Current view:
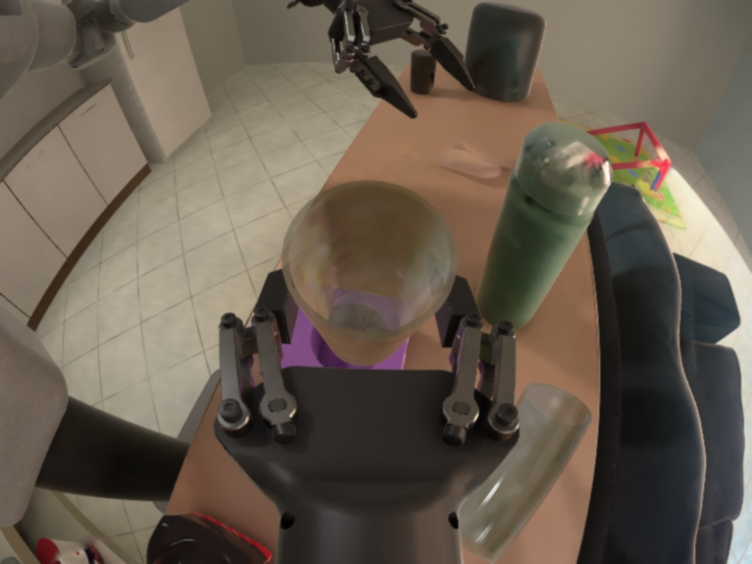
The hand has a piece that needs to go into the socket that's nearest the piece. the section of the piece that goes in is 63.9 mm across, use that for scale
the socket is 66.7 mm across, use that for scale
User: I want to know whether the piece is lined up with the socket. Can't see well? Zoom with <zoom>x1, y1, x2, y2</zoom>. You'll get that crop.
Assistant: <zoom>170, 130, 470, 430</zoom>
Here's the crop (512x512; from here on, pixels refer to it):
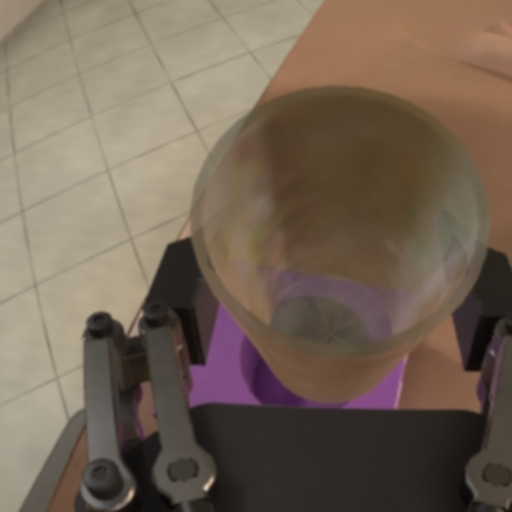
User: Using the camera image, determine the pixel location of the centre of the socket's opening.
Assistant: (305, 353)
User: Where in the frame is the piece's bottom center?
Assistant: (330, 337)
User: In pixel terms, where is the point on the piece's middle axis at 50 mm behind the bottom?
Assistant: (332, 306)
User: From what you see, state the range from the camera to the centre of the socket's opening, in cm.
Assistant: 28.0 cm
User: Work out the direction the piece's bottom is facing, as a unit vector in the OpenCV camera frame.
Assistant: [-0.05, 0.36, 0.93]
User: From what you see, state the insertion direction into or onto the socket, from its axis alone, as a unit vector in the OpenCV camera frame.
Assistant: [0.03, 0.56, 0.83]
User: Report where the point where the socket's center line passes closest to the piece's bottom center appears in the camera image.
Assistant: (301, 335)
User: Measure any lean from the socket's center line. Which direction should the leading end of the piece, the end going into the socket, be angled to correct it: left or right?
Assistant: right
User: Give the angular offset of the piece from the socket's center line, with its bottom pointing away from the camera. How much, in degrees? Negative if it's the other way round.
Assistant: 14
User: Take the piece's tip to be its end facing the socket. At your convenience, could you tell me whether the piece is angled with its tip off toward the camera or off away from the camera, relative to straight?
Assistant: Away
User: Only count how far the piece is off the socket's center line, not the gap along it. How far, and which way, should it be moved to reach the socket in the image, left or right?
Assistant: 12.9 mm left
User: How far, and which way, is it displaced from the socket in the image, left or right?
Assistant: 12.9 mm right
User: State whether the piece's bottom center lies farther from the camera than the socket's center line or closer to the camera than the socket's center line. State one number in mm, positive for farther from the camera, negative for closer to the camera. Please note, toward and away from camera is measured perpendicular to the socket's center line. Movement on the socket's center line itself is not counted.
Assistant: -3.3
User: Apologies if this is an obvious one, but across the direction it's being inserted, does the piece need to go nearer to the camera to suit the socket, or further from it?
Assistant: further
